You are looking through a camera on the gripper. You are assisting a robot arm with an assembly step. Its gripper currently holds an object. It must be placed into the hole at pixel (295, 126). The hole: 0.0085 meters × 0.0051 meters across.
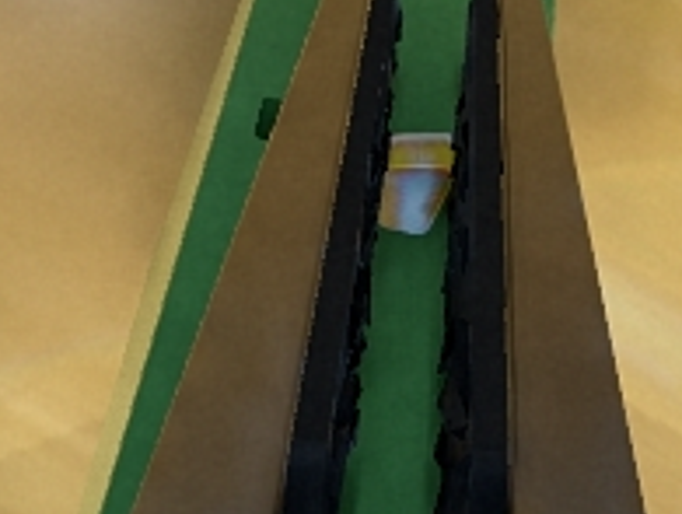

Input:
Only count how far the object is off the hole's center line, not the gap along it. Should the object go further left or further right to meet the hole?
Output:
left
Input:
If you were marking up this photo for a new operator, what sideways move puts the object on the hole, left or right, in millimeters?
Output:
Left, 14.6 mm
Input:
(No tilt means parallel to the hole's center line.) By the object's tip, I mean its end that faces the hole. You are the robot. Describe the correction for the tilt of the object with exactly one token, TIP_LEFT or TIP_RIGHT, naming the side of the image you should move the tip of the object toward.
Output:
TIP_LEFT
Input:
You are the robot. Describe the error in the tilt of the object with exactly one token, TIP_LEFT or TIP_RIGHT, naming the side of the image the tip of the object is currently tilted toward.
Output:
TIP_RIGHT
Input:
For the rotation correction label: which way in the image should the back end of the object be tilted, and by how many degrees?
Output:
Right, 7.0°
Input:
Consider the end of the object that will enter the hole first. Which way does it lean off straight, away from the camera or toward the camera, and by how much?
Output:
Away from the camera, 6.7°
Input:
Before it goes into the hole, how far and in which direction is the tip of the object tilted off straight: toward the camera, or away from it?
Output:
6.7° away from the camera
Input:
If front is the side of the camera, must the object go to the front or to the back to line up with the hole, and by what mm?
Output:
To the back, 4.9 mm.
